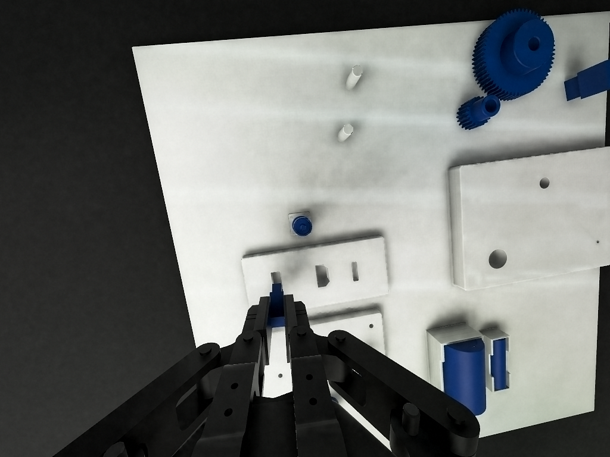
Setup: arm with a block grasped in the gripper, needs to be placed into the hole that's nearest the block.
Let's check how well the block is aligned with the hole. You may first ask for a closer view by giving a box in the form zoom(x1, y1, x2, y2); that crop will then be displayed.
zoom(220, 250, 320, 350)
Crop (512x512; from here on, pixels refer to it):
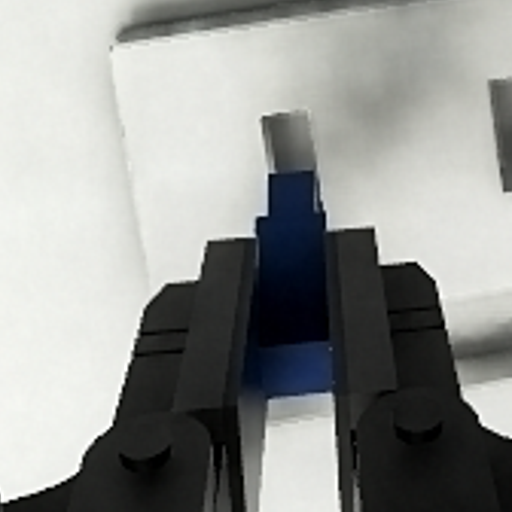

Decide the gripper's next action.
Swing the block's tail end 3 degrees to the left and 21 degrees toward the viewer, pivoting on its leading end. Turn it 5 degrees anticlockwise, as seen from its tail end. Move the block 0.8 mm to the left and 1.8 mm toward the viewer. Then push it straight in.

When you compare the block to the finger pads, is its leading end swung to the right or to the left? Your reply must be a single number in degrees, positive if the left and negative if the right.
0

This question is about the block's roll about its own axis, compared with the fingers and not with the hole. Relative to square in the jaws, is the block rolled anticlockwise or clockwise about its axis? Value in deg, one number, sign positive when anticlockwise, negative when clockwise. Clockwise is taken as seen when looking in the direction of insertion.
1

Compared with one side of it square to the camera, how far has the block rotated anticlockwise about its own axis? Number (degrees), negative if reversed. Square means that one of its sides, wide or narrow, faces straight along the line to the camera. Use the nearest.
4

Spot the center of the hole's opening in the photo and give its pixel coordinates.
(293, 172)

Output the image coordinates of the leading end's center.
(295, 219)

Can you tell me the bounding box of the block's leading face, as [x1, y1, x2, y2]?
[267, 169, 321, 266]

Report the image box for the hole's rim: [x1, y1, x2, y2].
[259, 108, 326, 235]

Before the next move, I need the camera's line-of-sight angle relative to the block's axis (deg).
44

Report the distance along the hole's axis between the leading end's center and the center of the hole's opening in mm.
13.9 mm

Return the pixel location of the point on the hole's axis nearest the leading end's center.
(291, 206)

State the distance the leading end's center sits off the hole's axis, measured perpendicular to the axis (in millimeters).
2.0
